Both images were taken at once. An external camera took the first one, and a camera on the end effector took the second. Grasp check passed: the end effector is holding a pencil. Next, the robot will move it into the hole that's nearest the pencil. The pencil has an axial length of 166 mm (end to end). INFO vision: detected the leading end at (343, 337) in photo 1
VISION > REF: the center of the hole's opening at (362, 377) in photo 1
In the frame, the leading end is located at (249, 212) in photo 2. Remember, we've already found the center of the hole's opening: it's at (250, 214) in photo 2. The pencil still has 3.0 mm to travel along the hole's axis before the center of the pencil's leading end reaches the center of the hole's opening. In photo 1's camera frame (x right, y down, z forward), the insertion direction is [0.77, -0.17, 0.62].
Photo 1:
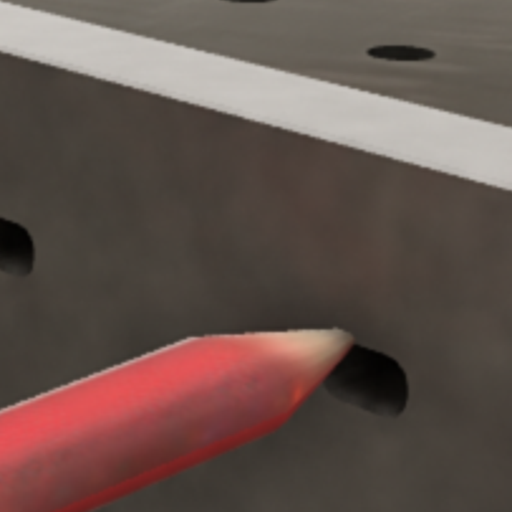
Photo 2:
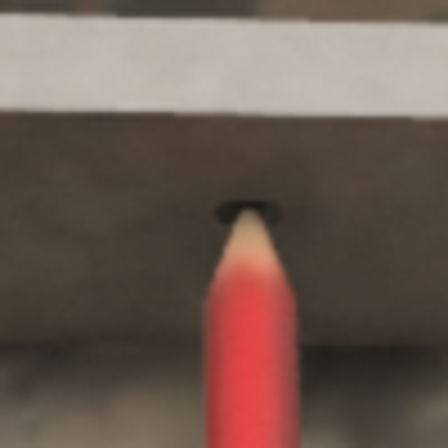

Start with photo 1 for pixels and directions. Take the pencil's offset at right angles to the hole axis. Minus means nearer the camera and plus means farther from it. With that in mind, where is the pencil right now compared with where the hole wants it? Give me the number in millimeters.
-2.3 mm

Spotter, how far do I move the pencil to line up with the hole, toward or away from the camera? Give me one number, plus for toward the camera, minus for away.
-2.3 mm

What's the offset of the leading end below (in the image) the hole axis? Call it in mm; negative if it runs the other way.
-4.0

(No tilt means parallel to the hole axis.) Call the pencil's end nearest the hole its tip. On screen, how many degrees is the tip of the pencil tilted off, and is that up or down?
2.6°, up

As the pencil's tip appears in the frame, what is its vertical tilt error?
Tip tilted up
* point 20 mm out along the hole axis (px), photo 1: (210, 431)
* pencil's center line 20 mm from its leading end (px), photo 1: (191, 399)
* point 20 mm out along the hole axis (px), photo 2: (248, 330)
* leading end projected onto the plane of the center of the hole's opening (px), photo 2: (249, 195)
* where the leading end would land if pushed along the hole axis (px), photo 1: (364, 330)
